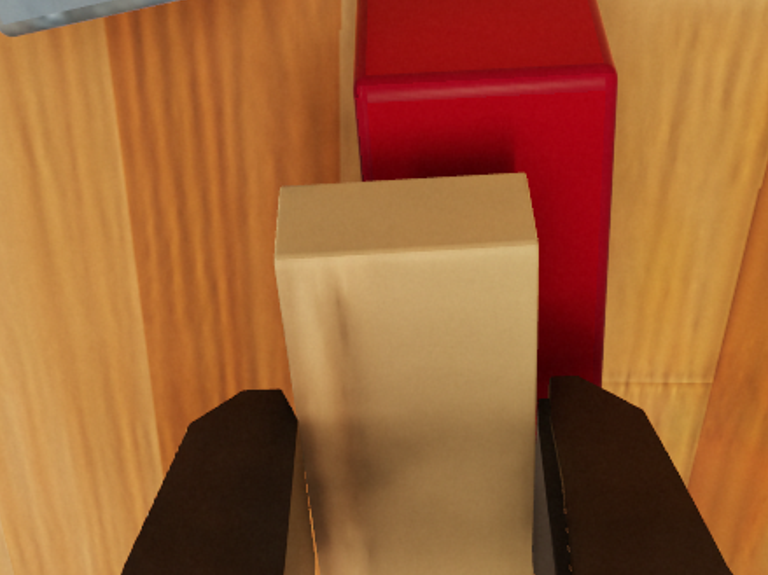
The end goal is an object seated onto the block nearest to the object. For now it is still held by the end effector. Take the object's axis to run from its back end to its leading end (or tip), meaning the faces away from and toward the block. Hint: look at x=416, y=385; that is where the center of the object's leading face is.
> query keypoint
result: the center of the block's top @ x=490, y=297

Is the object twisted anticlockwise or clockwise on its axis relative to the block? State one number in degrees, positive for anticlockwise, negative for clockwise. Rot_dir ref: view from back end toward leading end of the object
-0.2
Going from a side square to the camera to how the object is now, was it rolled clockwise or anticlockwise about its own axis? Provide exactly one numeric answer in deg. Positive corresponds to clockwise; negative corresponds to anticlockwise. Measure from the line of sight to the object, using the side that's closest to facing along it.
-0.6
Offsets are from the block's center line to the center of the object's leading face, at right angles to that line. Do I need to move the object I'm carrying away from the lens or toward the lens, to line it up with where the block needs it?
I need to move it toward the lens.
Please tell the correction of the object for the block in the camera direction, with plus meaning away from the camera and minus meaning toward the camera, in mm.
-4 mm
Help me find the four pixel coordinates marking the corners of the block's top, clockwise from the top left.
x=349, y=86, x=622, y=72, x=601, y=462, x=386, y=473
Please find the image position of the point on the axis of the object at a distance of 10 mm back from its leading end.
x=419, y=447
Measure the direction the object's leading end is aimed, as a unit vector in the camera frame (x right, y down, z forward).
[-0.04, -0.63, 0.77]
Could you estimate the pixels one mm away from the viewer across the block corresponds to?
6.3
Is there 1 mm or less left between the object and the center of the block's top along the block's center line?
No
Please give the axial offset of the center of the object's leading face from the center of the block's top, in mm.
11
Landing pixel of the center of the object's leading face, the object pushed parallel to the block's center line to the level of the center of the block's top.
x=414, y=326
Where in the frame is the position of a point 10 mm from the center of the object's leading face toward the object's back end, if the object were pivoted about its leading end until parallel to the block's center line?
x=417, y=447
